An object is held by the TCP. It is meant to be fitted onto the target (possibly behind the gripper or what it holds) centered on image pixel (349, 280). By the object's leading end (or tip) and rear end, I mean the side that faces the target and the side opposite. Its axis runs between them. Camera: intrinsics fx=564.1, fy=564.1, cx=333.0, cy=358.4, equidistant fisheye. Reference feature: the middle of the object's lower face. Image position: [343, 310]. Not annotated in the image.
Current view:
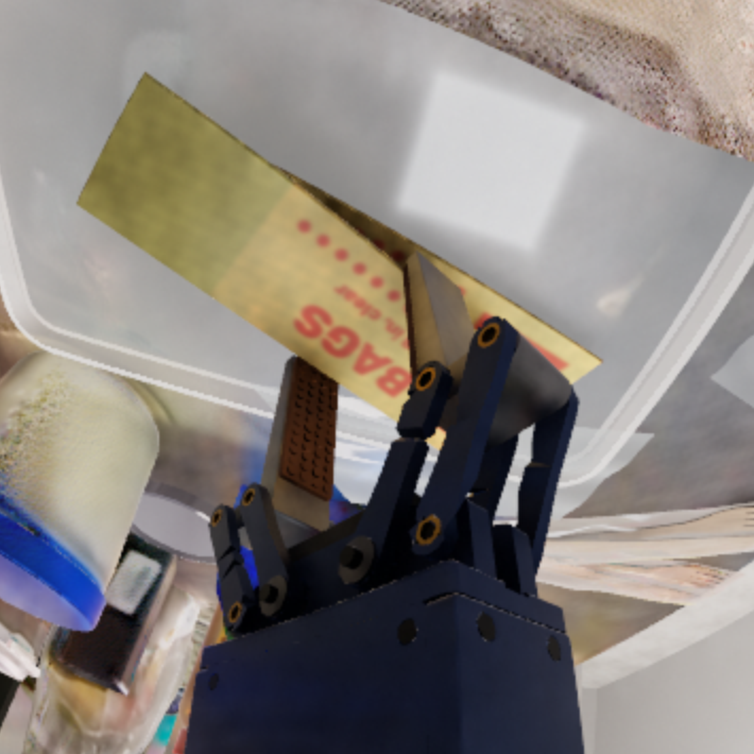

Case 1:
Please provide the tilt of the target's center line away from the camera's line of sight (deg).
37 degrees
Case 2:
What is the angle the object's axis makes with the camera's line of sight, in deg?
38 degrees
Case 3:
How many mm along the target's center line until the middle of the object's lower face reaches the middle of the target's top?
14 mm
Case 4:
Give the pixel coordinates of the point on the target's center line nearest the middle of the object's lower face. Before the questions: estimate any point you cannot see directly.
[341, 304]
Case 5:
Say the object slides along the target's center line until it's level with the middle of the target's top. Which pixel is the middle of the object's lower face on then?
[351, 286]
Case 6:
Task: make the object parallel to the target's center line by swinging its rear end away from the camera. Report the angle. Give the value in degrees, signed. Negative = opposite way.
+4
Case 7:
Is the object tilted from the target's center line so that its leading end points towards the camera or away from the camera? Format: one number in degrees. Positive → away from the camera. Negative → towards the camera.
+4
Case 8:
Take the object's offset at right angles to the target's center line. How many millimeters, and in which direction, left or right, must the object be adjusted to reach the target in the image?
1 mm, left
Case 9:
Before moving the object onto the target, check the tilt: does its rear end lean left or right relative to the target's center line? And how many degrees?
right, 9 degrees
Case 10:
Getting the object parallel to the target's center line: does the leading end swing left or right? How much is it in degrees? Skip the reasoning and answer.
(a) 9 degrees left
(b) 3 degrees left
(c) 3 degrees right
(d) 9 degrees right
d
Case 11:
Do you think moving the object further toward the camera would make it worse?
No
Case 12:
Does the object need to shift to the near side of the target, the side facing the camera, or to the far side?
near
